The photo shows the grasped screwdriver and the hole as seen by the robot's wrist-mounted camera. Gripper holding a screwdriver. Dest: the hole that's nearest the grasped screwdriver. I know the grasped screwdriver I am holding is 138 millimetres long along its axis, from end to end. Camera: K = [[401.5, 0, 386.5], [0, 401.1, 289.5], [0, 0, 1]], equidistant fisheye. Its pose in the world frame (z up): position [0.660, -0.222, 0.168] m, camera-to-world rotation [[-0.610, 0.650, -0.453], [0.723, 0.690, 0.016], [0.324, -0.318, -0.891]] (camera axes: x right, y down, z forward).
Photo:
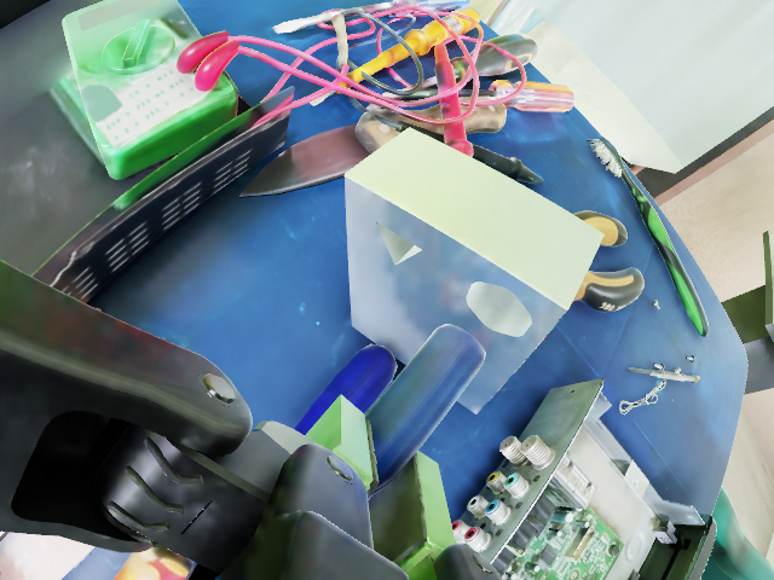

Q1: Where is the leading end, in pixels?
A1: (465, 339)

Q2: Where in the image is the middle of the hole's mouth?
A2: (497, 310)

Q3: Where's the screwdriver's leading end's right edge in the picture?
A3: (487, 355)

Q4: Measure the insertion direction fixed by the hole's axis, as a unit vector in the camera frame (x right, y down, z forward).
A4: [0.61, -0.65, 0.45]

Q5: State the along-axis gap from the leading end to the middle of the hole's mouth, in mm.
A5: 9.9 mm

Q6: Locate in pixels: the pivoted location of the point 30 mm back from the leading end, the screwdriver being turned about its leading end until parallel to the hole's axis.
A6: (396, 430)

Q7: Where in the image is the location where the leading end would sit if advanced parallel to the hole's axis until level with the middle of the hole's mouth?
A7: (484, 313)

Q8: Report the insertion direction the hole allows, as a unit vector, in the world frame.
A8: [-1.00, 0.00, 0.00]

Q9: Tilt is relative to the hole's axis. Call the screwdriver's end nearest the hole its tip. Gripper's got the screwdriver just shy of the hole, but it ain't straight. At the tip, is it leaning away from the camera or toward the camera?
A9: Toward

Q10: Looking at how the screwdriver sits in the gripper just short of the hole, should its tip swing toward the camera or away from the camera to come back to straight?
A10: Its tip should swing 8° away from the camera.

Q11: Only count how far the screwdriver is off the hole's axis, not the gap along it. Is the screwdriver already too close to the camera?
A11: No

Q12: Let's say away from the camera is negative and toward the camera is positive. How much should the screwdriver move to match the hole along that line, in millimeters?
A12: +4.7 mm

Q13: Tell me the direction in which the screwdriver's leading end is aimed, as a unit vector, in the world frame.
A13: [-0.99, -0.03, 0.13]

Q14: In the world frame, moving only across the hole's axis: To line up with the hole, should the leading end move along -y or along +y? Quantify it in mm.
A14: +y, 1.0 mm
